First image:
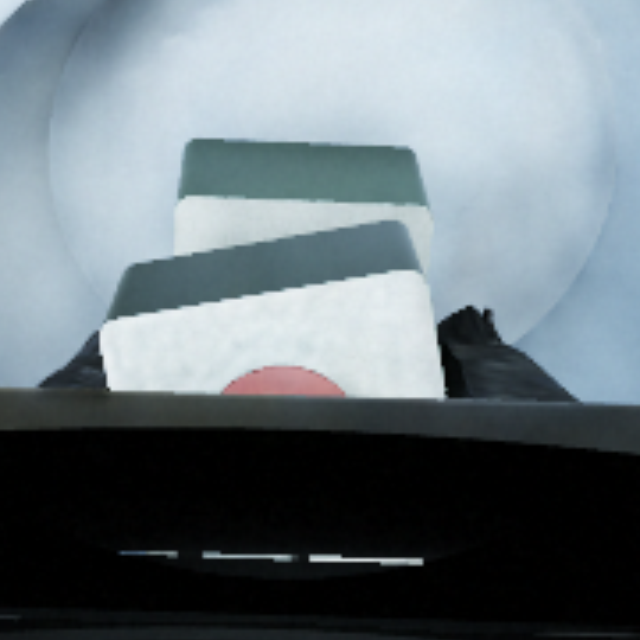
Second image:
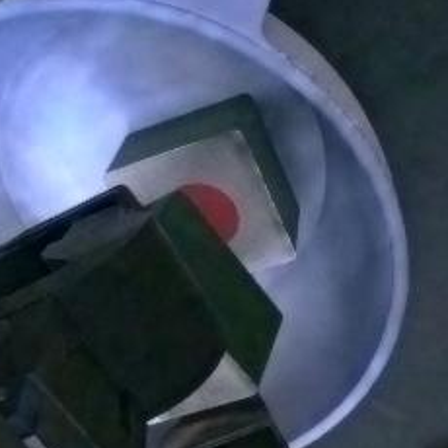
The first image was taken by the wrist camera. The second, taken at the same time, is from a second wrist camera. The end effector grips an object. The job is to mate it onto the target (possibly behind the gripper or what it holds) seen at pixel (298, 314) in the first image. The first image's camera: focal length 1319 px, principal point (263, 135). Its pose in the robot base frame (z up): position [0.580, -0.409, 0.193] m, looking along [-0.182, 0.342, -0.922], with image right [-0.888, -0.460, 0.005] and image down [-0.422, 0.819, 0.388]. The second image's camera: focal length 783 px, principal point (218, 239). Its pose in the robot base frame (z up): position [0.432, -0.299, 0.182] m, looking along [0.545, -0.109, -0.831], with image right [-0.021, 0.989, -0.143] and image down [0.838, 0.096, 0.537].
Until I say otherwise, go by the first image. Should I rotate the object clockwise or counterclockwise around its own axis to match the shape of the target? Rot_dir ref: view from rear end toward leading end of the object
clockwise

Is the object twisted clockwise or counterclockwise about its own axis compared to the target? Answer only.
counterclockwise

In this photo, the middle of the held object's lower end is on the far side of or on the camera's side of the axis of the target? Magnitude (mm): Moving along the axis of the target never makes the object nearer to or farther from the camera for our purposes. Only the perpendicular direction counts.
camera's side, 3.8 mm

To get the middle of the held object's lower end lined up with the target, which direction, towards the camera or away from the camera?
away

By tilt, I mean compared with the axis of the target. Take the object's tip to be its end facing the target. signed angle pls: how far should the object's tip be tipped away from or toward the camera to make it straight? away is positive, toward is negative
-11°

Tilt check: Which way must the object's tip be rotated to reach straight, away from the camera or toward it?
The tip must be rotated 11° toward the camera.
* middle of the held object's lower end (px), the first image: (286, 369)
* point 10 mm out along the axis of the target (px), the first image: (300, 351)
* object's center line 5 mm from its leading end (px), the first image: (286, 384)
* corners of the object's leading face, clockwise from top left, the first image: (117, 264), (406, 214), (449, 470), (172, 516)
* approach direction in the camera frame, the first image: [0.00, -0.39, 0.92]
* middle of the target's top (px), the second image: (199, 219)
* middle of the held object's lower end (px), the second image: (174, 280)
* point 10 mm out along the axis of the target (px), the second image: (192, 242)
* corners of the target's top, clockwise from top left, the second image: (97, 175), (239, 127), (299, 261), (165, 297)
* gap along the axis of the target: 20.3 mm
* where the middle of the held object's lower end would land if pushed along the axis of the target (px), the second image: (190, 231)
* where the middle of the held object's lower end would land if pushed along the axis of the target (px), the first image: (283, 292)

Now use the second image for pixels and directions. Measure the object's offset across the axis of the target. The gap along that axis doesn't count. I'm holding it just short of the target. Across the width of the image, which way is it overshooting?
To the left.

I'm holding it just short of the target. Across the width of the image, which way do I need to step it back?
To the right.

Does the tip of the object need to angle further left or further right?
Further left

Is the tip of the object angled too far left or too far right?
Too far right
